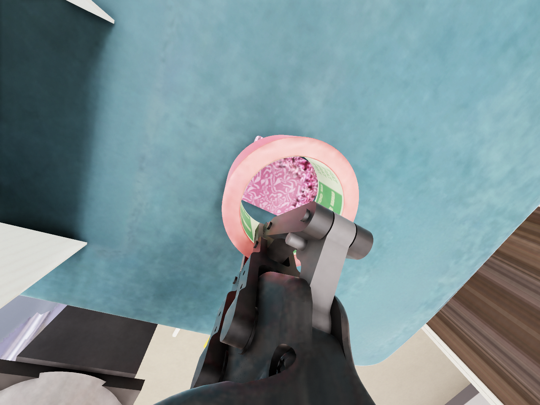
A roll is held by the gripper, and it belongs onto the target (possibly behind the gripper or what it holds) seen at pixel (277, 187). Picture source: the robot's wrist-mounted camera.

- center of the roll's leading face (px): (279, 190)
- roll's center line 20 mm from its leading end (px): (284, 197)
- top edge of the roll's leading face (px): (280, 134)

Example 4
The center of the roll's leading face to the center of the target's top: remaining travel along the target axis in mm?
Hard to tell from this far: about 4 to 25 mm. A closer look would help.
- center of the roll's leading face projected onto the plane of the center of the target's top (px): (276, 185)

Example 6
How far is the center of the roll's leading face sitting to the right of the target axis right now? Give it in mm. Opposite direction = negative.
-1.4

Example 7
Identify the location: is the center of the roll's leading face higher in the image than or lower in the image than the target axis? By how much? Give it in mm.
higher, 2.4 mm

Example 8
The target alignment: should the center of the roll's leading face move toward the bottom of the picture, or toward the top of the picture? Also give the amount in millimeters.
down, 2.4 mm
